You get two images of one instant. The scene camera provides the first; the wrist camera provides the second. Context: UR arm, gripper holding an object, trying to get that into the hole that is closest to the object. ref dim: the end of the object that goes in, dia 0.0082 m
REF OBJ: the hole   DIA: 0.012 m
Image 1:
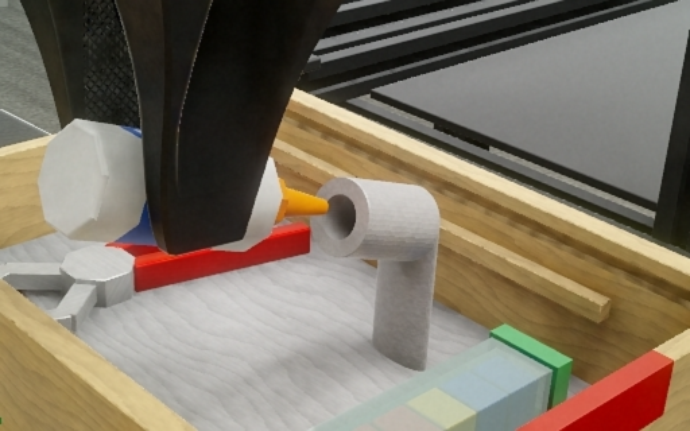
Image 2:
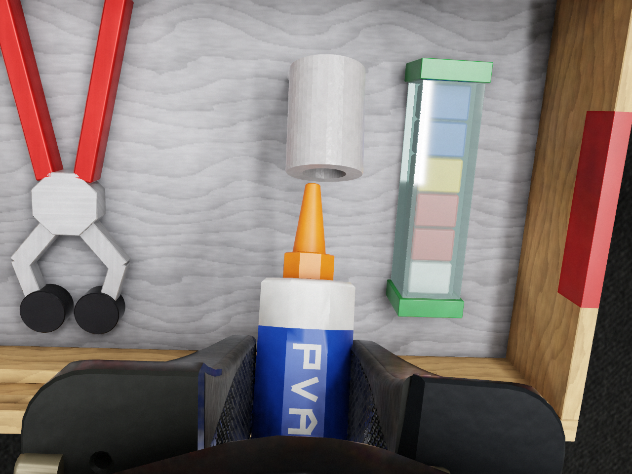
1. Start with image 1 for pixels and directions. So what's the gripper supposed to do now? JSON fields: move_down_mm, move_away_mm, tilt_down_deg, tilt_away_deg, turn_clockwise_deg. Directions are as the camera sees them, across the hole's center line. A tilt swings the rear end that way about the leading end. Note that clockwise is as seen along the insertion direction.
{"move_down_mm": 2.2, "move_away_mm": -2.6, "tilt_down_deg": 1, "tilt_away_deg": -1, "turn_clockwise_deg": 0}
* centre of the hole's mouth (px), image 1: [338, 217]
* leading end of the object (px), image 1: [323, 207]
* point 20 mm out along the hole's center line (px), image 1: [284, 212]
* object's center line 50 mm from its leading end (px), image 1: [171, 190]
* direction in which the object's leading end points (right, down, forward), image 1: [0.68, 0.07, 0.73]
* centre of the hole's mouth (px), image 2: [324, 173]
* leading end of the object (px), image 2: [312, 184]
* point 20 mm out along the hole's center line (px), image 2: [322, 246]
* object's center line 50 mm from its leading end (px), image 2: [302, 374]
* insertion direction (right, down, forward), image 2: [0.03, -0.99, 0.12]
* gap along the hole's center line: 3.4 mm
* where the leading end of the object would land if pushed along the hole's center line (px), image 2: [313, 171]
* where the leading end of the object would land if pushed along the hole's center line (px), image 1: [332, 208]
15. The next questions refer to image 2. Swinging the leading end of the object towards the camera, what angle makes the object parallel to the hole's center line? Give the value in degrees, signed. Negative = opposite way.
1
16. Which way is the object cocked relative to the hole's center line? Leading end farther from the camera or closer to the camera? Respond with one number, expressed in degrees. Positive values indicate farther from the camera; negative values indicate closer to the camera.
1
